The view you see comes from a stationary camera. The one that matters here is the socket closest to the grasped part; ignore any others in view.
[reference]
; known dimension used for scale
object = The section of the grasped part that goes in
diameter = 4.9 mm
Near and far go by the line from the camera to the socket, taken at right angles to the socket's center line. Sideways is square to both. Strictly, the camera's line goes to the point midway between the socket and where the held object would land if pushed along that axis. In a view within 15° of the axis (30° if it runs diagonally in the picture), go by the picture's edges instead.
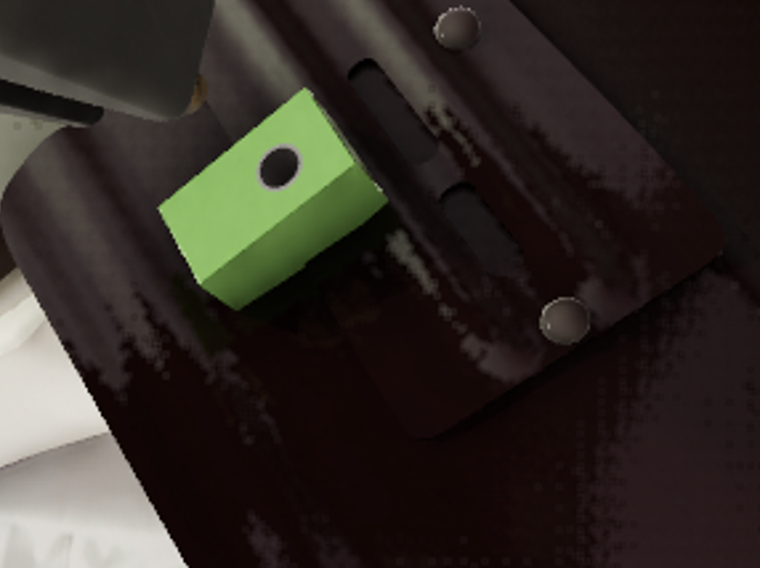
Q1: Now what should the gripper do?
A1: Swing the grasped part's back end 4.0° right and 2.1° farther from the camera, pivoting on its leading end. Shift the grasped part 1 mm right and 1 mm farther from the camera. Then push it straight in.
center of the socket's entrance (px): (279, 167)
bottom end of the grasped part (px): (190, 95)
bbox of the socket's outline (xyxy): [259, 147, 299, 188]
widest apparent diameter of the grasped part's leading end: 45 px
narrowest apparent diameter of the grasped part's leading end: 34 px
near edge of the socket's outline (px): (291, 180)
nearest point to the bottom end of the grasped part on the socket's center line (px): (194, 81)
